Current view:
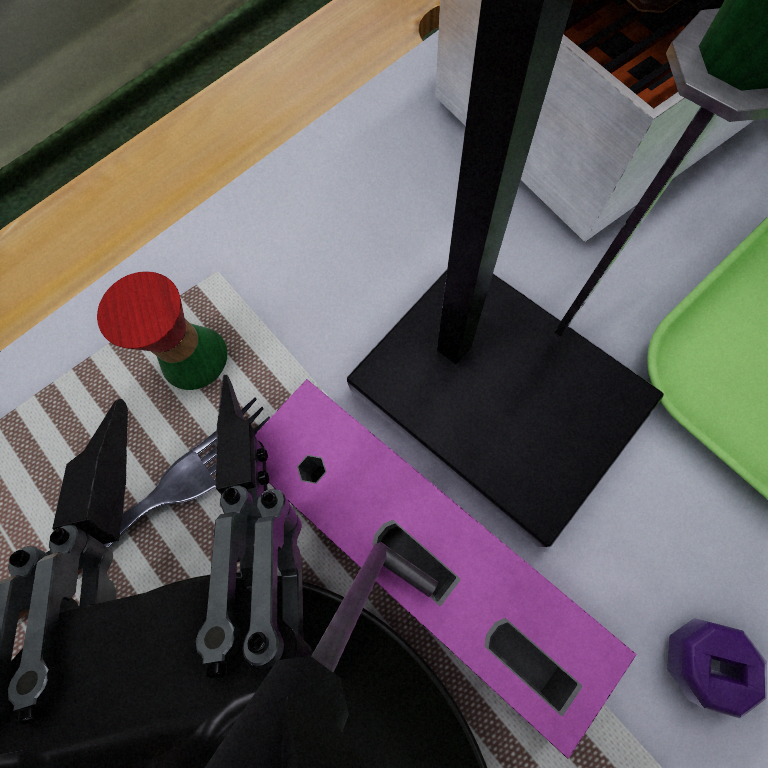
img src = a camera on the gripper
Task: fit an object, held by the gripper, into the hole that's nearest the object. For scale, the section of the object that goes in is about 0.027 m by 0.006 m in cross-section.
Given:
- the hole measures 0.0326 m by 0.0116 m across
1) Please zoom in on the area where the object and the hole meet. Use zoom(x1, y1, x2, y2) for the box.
zoom(170, 280, 580, 690)
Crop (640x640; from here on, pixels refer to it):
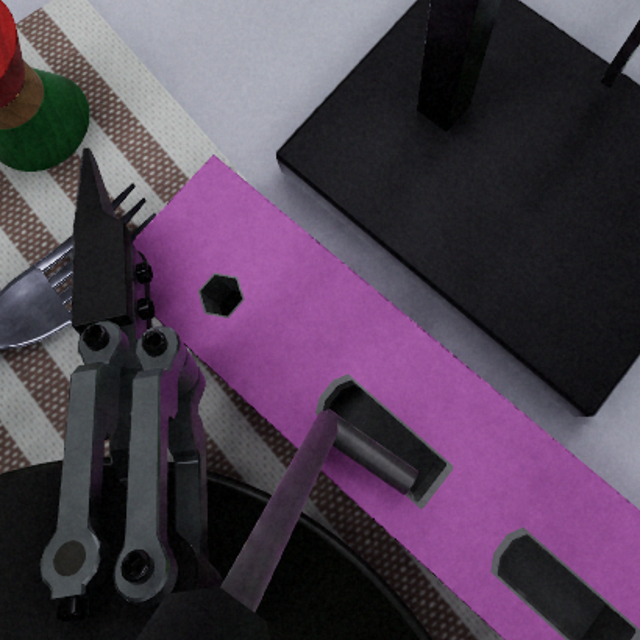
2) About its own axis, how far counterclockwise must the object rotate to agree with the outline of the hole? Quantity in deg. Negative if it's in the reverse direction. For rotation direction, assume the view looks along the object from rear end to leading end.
-6
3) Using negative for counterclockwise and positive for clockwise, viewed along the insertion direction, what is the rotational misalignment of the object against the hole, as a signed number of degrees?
-6°
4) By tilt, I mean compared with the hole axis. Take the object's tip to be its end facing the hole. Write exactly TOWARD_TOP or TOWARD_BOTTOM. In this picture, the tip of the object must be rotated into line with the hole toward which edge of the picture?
TOWARD_BOTTOM
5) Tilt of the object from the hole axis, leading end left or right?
right
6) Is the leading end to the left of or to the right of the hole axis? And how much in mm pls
4 mm left
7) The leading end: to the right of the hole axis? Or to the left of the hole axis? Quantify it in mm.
4 mm left
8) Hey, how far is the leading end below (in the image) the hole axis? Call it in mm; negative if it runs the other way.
+2
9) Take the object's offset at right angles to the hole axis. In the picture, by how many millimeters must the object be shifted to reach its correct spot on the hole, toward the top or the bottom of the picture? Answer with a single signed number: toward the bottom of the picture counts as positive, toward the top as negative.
-2 mm
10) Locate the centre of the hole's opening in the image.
(381,437)
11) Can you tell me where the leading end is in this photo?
(365,445)
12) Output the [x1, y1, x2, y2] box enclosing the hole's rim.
[321, 382, 446, 499]
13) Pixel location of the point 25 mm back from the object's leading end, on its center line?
(349,489)
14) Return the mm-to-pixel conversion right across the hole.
4.0
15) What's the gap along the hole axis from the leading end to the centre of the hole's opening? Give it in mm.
Unclear from nearly end-on: roughly 0 to 17 mm. A side view would help.
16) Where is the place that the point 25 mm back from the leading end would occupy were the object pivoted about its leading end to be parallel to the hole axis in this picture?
(363,448)
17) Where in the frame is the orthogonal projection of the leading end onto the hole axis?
(381,437)
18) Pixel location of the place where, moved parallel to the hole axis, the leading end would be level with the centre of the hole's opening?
(365,444)
